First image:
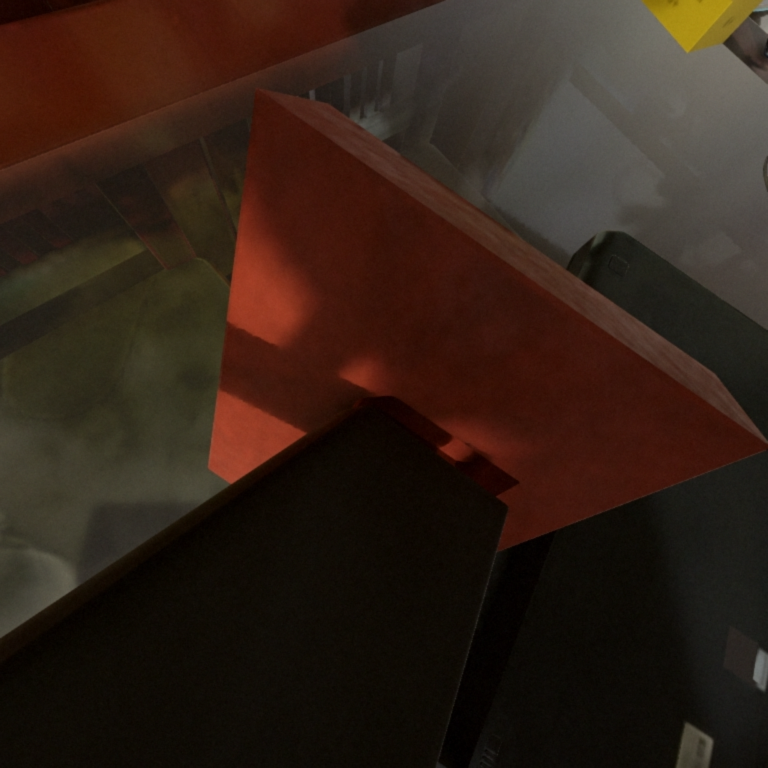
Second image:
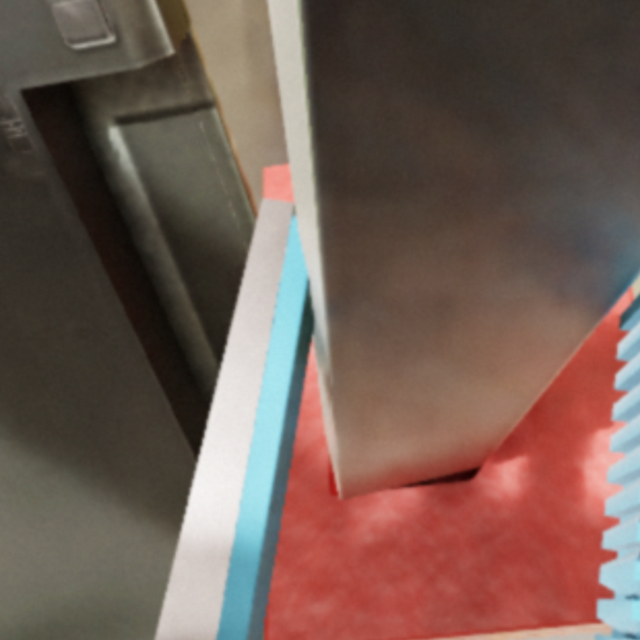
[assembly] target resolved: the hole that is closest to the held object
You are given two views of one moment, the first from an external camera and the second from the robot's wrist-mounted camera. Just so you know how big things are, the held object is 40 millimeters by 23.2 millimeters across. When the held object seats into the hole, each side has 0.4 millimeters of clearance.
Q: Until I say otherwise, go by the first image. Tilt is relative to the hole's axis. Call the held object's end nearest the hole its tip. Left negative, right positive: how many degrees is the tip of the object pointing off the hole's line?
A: 11.0°

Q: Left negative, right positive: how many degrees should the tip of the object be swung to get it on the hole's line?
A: -11.0°

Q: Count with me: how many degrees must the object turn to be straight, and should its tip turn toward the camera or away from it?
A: 10.1 degrees, toward the camera.

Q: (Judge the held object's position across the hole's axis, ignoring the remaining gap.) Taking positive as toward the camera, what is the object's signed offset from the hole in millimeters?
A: +2.1 mm

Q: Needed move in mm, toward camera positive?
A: -2.1 mm

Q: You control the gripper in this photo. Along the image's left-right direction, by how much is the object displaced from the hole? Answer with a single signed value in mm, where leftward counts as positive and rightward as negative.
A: +2.0 mm

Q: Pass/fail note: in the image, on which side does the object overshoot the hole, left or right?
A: Left

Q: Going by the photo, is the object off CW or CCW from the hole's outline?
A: It's off 9.8° CCW.

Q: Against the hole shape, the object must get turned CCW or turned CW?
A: CW
